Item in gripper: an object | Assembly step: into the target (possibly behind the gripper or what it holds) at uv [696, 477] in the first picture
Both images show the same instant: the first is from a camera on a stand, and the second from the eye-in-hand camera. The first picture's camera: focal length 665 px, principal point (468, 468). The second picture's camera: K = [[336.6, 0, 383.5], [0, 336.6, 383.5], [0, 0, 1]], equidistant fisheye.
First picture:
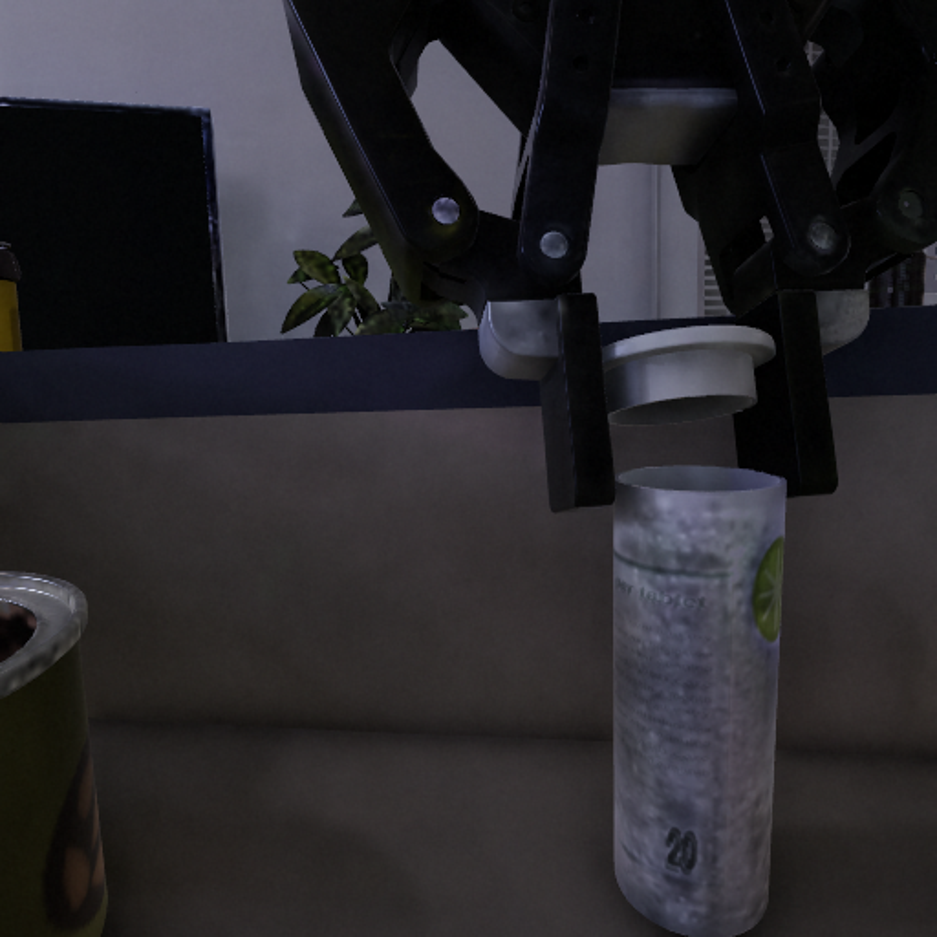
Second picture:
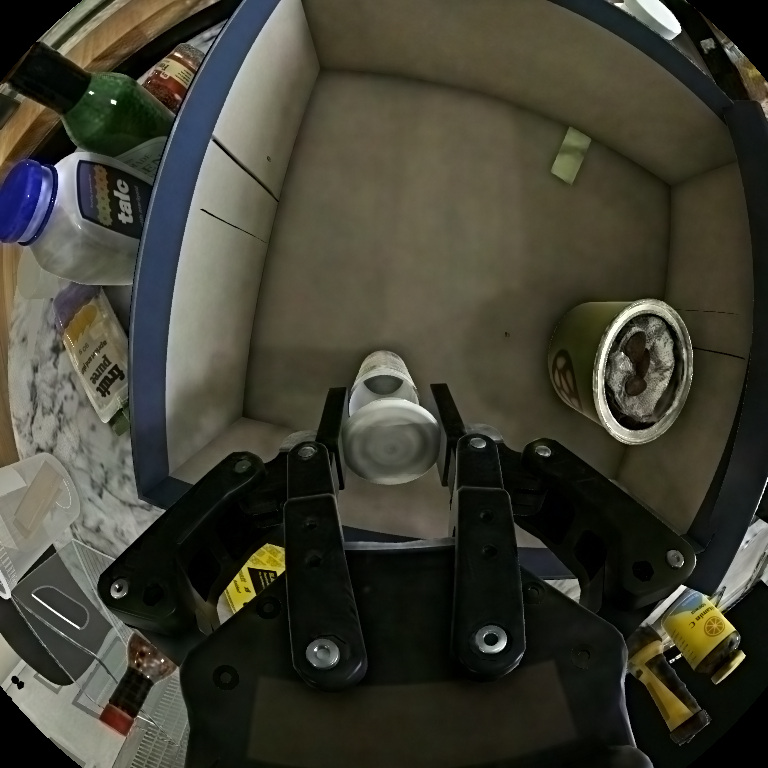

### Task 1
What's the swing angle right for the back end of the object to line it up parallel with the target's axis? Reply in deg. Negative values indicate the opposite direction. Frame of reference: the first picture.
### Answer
6.7
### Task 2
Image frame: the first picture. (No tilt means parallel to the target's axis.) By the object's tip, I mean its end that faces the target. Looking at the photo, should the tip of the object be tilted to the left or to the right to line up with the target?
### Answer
To the left.
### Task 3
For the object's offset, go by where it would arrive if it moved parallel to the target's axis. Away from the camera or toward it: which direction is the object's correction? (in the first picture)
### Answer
Toward the camera.
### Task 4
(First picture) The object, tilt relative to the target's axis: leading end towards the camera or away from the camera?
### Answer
Towards
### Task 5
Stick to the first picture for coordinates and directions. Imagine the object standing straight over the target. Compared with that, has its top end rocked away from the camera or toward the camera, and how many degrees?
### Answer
Away from the camera, 13.8 degrees.
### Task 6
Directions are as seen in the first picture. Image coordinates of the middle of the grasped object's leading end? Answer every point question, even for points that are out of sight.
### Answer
(677, 411)
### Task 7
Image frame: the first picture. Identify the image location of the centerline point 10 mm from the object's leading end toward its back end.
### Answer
(672, 359)
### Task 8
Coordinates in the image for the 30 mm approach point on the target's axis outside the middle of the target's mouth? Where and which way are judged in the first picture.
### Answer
(699, 309)
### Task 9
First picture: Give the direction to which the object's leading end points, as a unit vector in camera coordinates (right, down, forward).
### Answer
[0.07, 0.99, -0.12]
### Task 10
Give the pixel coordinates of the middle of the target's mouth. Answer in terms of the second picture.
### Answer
(384, 409)
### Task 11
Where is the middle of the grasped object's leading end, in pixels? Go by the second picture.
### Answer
(390, 430)
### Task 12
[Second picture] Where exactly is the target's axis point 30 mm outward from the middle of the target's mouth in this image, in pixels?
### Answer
(384, 437)
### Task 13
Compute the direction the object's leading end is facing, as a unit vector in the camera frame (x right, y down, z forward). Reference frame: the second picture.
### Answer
[-0.03, -0.46, 0.89]
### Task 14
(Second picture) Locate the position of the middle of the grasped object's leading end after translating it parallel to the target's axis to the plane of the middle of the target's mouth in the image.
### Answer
(389, 420)
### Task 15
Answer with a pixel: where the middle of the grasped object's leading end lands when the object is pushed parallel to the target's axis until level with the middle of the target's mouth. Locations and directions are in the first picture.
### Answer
(676, 474)
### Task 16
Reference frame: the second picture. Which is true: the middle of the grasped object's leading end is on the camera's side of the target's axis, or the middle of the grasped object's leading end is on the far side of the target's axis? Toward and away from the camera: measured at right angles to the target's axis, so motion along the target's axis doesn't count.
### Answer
Far side
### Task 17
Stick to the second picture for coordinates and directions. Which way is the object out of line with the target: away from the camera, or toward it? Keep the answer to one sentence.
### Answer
It is out of line away from the camera.
